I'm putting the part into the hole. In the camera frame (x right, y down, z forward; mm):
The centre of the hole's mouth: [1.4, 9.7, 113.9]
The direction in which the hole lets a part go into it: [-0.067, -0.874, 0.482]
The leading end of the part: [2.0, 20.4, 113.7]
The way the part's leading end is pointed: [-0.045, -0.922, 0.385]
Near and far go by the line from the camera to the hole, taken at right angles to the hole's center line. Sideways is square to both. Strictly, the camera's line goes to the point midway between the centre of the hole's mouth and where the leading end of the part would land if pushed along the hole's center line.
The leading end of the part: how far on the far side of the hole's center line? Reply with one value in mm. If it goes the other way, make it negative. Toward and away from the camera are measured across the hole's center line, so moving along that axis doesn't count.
5.0
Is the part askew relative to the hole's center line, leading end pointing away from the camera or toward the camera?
toward
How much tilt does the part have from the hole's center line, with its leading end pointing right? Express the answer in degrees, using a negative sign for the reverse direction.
1
